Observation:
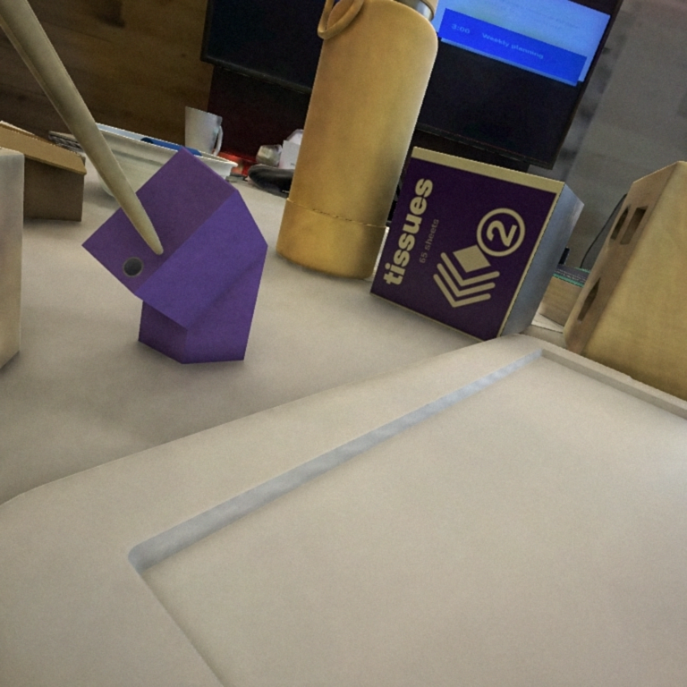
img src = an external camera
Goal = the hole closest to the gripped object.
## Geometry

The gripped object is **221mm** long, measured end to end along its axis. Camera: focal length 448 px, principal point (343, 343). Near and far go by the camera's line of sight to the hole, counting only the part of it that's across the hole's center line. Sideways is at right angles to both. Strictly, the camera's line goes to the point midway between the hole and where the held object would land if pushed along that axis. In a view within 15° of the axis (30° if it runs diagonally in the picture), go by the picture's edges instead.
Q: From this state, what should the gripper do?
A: Tilt the gripped object's rear end 8 degrees toward the bottom of the picture and 9 degrees away from the viewer, pivoting on its leading end. Move the gripped object 8.4 mm toward the bottom of the picture and 4.4 mm away from the viewer. Then push it straight in.
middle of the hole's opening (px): (132, 267)
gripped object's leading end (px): (159, 251)
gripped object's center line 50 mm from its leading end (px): (86, 132)
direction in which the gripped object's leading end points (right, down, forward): [-0.13, 0.24, 0.96]
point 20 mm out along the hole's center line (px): (90, 234)
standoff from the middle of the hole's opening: 1.9 mm
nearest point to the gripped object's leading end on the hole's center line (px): (129, 264)
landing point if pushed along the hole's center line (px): (162, 254)
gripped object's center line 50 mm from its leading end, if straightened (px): (29, 132)
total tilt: 12 degrees
